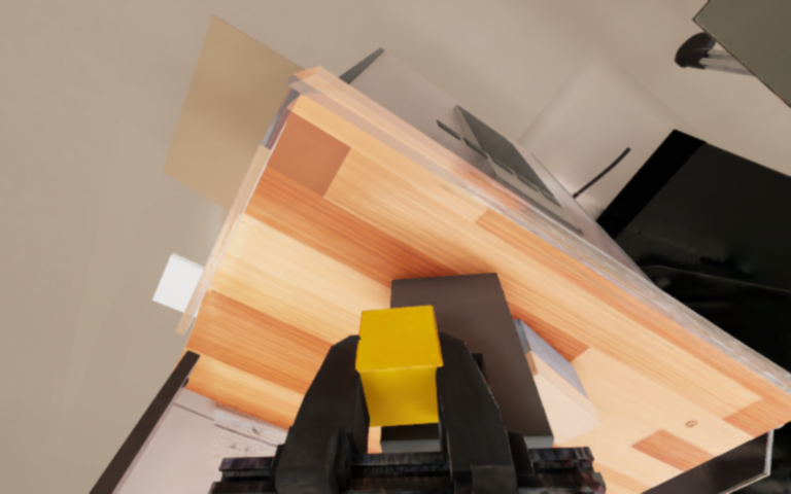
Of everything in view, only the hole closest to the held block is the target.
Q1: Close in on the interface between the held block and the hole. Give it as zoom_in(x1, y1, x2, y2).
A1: zoom_in(270, 164, 600, 494)
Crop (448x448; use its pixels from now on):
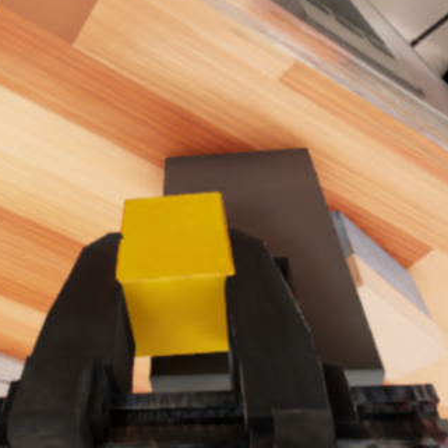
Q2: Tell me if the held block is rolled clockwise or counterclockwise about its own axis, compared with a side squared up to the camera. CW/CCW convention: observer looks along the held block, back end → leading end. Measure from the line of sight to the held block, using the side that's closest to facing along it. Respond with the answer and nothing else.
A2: clockwise
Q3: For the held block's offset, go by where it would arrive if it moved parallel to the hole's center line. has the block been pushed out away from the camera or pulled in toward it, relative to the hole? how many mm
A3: pulled in toward the camera, 4 mm
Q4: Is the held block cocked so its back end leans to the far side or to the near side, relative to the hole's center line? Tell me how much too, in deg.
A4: far side, 1 degree
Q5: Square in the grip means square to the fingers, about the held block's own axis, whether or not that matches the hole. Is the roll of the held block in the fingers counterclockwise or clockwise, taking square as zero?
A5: counterclockwise
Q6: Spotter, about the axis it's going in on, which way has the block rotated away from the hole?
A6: Counterclockwise
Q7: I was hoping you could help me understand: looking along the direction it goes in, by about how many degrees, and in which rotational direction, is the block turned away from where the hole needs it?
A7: 2° counterclockwise
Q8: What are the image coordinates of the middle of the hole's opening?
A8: [248, 298]
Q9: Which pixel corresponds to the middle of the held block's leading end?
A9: [183, 306]
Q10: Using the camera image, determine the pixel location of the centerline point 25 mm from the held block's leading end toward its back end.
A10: [175, 243]
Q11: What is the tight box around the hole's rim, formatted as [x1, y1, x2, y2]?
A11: [199, 256, 308, 347]
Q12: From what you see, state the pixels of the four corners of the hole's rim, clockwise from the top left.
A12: [199, 261], [289, 256], [308, 344], [201, 347]
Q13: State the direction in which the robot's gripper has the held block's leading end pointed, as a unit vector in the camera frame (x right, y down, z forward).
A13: [0.10, 0.86, 0.50]
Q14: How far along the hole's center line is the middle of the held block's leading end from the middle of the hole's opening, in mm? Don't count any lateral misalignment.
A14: 4 mm
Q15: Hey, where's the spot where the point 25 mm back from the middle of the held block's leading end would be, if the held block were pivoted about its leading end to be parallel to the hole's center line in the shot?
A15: [174, 244]
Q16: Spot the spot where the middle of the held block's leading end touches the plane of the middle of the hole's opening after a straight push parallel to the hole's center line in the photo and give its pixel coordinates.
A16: [185, 316]
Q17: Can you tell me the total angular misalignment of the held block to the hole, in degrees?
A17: 1 degree
